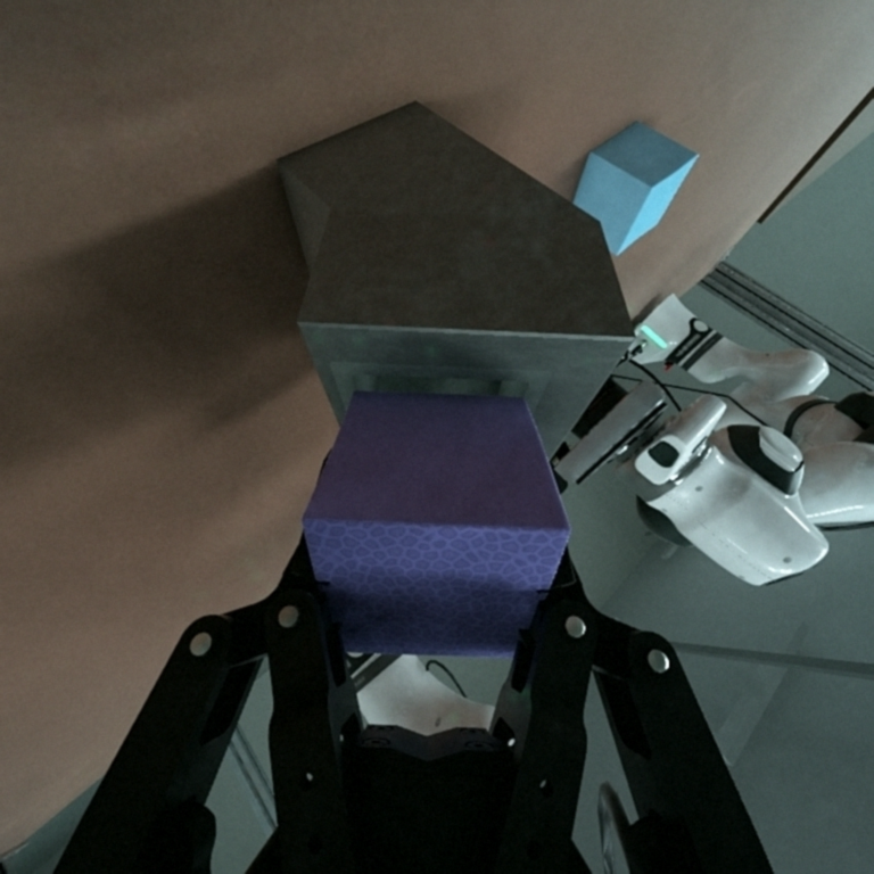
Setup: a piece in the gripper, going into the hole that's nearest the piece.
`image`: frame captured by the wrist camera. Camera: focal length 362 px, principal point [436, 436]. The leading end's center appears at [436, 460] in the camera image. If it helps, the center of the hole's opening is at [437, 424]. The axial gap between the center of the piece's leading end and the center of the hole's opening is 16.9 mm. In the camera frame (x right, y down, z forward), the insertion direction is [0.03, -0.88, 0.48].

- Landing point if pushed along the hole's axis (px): [437, 424]
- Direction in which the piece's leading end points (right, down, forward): [0.01, -0.57, 0.82]
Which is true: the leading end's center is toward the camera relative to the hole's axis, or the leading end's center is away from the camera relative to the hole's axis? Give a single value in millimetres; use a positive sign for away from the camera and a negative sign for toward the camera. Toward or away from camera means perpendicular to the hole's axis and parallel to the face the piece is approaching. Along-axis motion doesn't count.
-0.2
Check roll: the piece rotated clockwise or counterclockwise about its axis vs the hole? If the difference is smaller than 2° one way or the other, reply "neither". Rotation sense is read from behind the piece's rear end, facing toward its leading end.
neither
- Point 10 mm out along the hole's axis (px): [437, 445]
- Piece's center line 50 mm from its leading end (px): [433, 569]
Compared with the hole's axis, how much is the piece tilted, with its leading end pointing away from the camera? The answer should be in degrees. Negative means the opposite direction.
26
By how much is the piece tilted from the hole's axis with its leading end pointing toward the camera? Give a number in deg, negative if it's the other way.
-26
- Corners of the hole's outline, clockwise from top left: [350, 373], [530, 381], [498, 459], [373, 454]
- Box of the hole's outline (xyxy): [350, 373, 530, 459]
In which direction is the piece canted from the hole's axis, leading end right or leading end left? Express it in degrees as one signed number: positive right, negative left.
-1
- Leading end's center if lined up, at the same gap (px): [436, 460]
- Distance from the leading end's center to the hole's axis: 0.3 mm
